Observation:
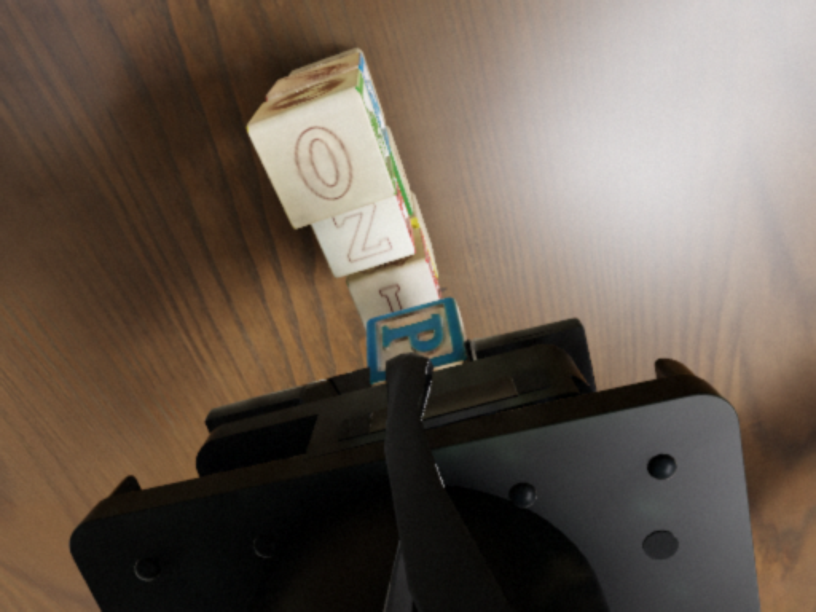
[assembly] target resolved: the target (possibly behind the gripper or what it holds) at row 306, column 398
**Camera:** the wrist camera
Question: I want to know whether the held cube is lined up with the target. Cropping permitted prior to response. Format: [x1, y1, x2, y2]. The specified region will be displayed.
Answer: [270, 220, 530, 480]
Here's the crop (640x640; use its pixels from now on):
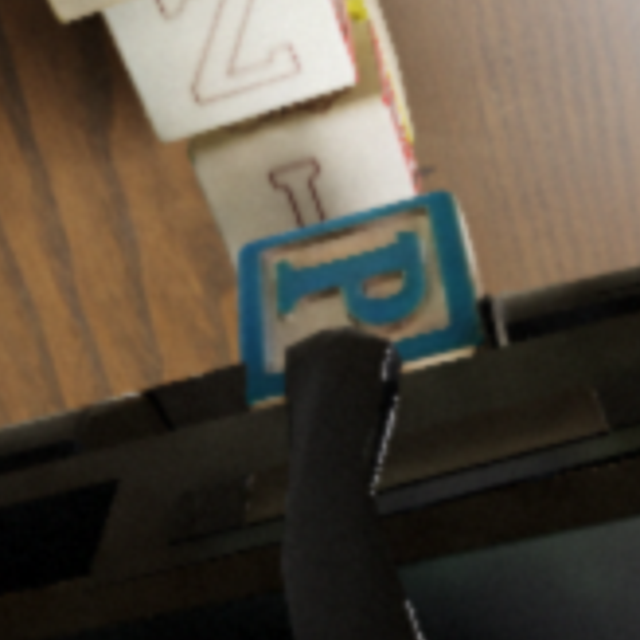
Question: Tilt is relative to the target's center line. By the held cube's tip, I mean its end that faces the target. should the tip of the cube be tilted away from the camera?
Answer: yes
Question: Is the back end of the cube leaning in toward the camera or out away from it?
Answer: away
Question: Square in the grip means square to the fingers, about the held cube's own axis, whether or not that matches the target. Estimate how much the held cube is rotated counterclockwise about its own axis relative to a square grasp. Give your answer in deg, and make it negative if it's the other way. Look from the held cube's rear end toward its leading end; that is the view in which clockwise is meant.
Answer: +1.5
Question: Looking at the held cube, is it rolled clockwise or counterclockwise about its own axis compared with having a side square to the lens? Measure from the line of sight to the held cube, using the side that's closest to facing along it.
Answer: counterclockwise
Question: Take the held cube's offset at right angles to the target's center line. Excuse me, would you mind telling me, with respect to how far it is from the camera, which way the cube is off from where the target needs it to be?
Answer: Too far from the camera
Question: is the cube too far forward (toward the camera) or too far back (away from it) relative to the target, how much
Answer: too far back, 2.0 mm
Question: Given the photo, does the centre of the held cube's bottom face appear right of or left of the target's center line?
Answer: right
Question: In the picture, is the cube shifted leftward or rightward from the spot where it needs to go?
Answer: It's shifted rightward.
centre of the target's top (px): (316, 212)
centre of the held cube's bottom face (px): (373, 294)
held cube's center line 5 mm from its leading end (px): (376, 319)
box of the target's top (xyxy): [186, 100, 438, 315]
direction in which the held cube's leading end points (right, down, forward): [-0.07, -0.63, 0.77]
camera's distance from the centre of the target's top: 20.7 cm
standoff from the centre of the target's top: 19.7 mm
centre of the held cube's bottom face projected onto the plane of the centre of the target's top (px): (362, 218)
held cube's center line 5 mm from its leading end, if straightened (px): (375, 315)
